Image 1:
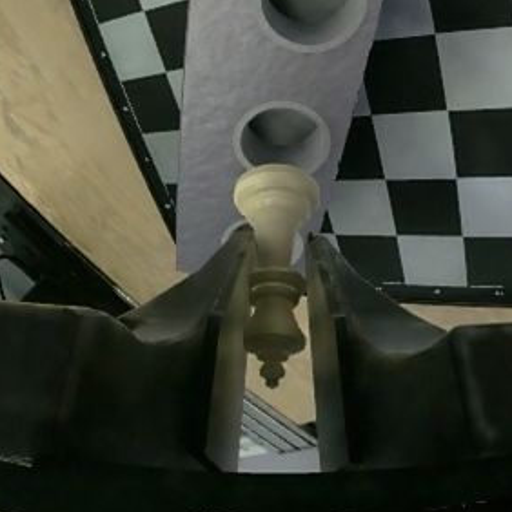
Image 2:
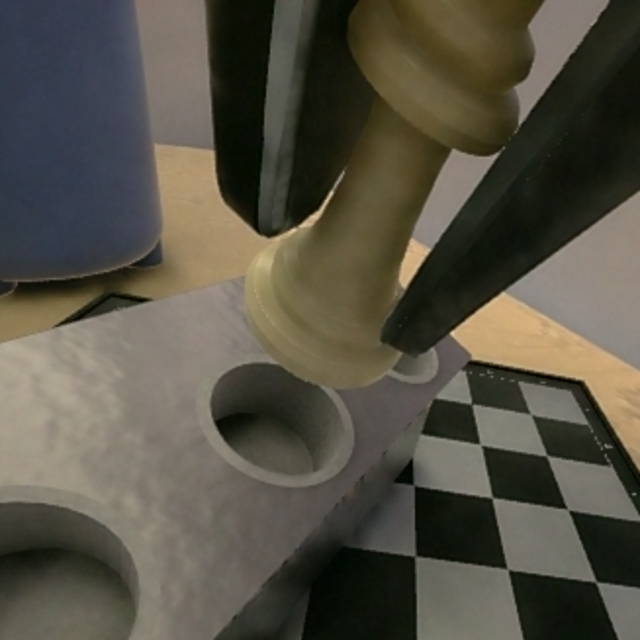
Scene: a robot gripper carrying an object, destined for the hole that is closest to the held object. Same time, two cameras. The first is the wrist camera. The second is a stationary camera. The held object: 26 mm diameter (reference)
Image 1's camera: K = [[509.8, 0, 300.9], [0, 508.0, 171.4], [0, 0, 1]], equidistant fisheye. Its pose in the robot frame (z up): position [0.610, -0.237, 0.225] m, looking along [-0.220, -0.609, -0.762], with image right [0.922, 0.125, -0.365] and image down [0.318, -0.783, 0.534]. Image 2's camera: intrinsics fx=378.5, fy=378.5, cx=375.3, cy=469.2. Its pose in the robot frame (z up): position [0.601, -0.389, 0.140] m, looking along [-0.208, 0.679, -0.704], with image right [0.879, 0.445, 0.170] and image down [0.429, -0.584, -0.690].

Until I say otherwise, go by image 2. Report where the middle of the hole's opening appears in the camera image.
(282, 415)
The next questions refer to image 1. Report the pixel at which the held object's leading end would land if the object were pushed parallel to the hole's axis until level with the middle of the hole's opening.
(279, 143)
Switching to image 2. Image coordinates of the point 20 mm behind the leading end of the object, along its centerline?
(378, 206)
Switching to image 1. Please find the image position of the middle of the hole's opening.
(281, 143)
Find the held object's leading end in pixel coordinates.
(277, 191)
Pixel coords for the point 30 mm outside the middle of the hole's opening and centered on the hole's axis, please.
(279, 200)
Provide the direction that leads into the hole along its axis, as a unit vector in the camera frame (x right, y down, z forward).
[-0.01, -0.61, 0.79]
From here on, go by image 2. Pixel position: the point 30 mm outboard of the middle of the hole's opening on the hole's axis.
(343, 303)
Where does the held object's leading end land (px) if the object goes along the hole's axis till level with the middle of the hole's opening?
(278, 413)
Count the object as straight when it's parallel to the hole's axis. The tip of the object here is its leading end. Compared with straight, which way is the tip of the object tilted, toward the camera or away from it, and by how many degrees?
Away from the camera, 10°
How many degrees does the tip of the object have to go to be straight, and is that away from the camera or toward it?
10°, toward the camera
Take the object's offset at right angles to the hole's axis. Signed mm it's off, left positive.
1.0 mm
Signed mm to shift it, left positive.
-1.0 mm
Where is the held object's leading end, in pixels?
(326, 321)
